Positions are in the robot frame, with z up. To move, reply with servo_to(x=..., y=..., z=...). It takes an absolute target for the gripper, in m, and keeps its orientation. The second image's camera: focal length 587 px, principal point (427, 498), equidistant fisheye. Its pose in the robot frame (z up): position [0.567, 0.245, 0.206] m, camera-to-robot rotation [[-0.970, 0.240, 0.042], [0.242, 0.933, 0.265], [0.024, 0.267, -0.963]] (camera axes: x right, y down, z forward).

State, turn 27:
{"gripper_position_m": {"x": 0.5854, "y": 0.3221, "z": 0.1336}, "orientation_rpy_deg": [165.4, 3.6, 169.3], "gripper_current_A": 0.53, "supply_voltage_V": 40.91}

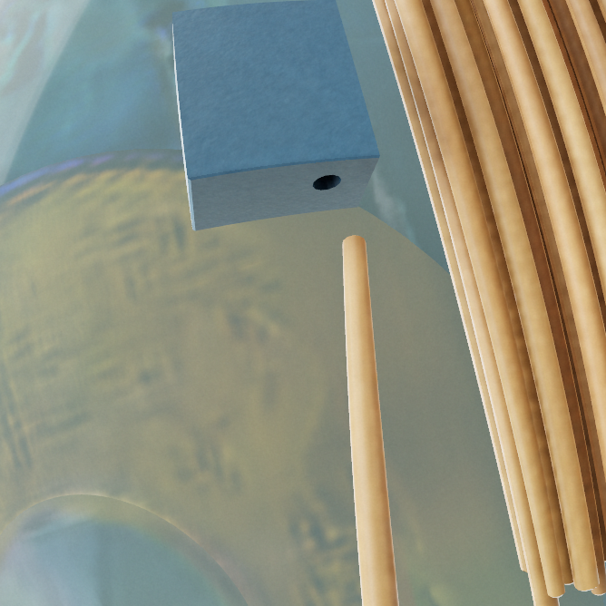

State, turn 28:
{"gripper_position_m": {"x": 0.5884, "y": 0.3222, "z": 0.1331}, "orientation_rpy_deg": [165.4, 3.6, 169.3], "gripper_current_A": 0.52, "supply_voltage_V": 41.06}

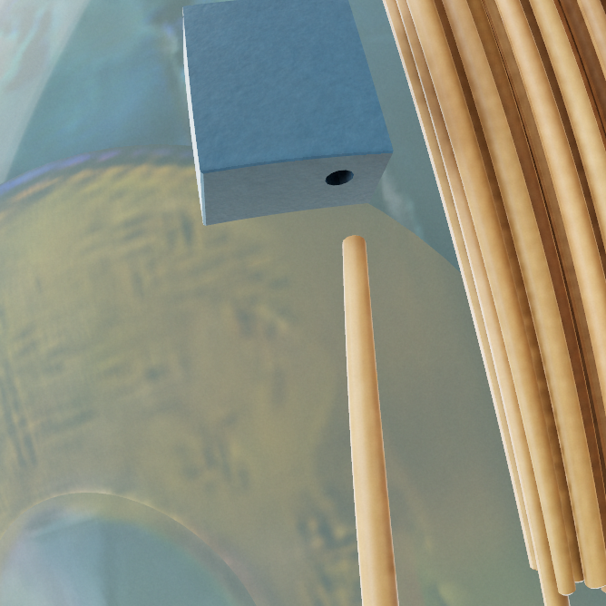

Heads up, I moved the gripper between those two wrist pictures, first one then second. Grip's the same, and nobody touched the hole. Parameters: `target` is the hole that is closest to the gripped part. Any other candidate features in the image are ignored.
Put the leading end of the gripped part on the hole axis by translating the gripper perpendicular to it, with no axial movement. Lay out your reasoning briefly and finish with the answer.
Now at {"x": 0.5884, "y": 0.3222, "z": 0.1331}
Move by {"x": -0.0004, "y": -0.0009, "z": 0.0040}
x: 0.5884 - 0.0004 = 0.5880
y: 0.3222 - 0.0009 = 0.3213
z: 0.1331 + 0.0040 = 0.1371
Answer: servo_to(x=0.5880, y=0.3213, z=0.1371)
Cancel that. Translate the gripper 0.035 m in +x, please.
servo_to(x=0.6234, y=0.3222, z=0.1331)
